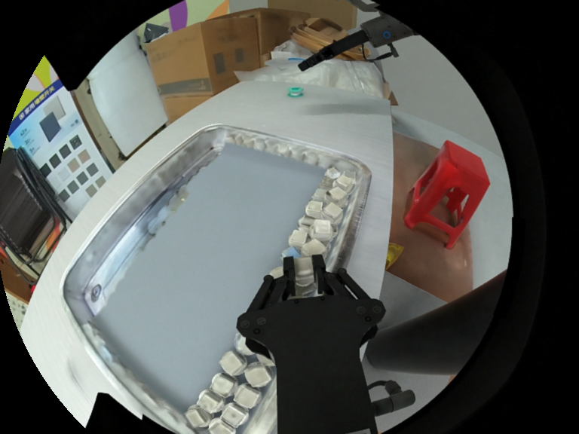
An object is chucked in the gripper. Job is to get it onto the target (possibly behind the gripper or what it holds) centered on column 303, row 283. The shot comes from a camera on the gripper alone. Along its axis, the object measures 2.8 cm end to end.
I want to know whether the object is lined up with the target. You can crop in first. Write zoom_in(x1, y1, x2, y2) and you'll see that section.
zoom_in(240, 230, 340, 330)
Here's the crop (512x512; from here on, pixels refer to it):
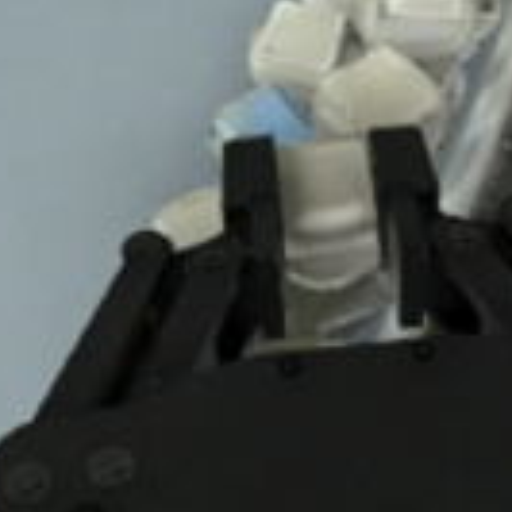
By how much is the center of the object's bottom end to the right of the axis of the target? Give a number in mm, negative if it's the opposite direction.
-1.7
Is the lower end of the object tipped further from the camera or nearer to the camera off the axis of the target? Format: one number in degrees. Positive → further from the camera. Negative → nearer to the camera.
-1
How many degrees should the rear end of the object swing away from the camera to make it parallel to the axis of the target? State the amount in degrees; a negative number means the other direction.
-1
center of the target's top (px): (327, 272)
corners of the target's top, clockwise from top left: (260, 244), (355, 210), (395, 300), (296, 336)
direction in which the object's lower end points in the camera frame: [0.04, 0.62, 0.78]
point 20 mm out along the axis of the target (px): (331, 238)
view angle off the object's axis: 21°
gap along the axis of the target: 10.2 mm
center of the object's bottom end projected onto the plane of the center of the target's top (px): (320, 261)
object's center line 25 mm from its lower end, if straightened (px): (327, 194)
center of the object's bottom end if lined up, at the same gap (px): (329, 255)
